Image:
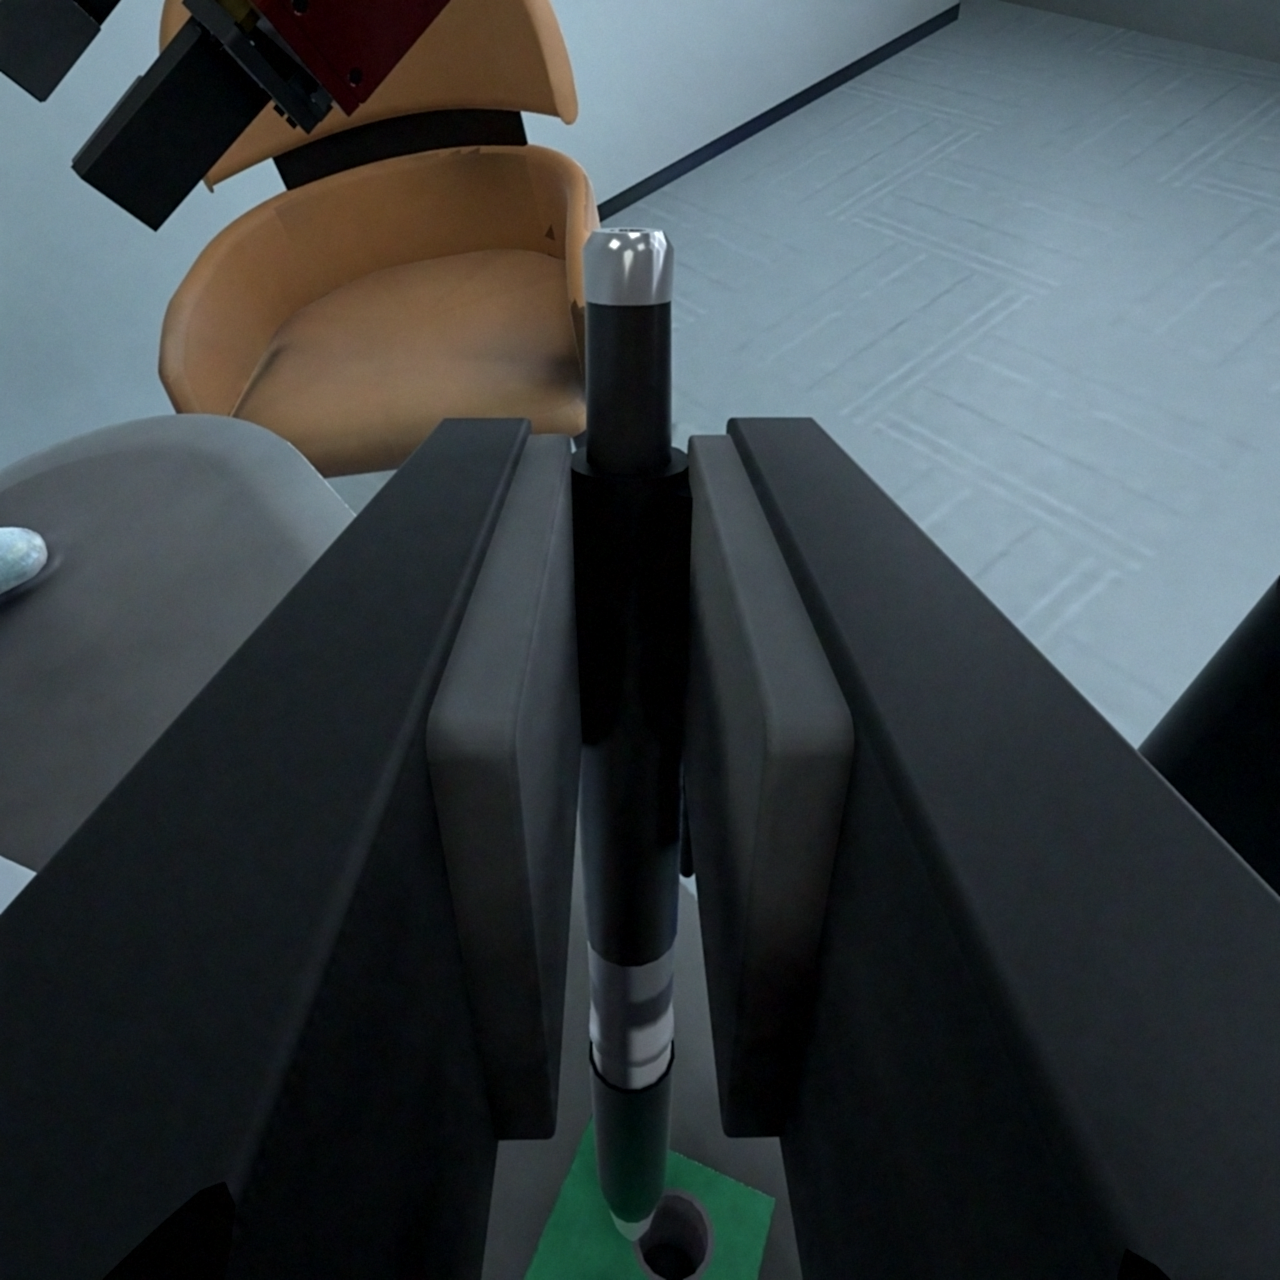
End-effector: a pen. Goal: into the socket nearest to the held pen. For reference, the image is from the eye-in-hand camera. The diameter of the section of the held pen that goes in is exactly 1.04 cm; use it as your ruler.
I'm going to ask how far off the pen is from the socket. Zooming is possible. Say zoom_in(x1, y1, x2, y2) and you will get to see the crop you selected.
zoom_in(540, 1040, 780, 1280)
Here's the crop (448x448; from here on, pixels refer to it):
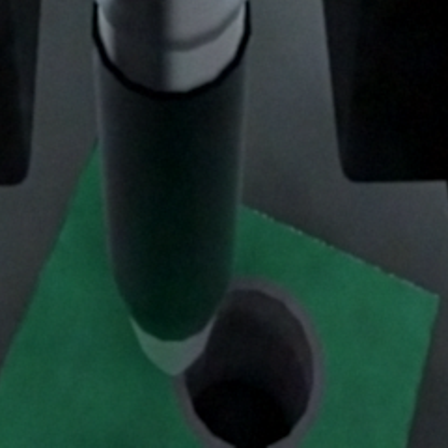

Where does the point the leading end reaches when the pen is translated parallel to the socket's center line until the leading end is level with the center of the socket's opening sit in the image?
[172, 372]

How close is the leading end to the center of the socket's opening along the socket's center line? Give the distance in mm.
Hard to tell when looking along the axis: roughly 0 to 13 mm. A look from the side would settle it.

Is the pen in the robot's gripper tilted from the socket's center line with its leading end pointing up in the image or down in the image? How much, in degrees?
7° down

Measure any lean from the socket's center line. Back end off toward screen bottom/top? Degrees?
Toward screen top, 7°

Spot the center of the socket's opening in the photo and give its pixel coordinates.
[248, 366]

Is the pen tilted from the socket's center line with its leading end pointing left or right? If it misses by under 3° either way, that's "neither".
neither

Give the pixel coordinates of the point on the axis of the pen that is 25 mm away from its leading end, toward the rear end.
[172, 216]

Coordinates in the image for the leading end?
[173, 358]

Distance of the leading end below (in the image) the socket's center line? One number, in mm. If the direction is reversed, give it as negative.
0.4

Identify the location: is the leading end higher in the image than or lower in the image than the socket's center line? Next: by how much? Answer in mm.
0.4 mm lower

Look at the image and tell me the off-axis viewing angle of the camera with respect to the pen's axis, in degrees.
21

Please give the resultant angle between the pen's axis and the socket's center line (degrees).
8
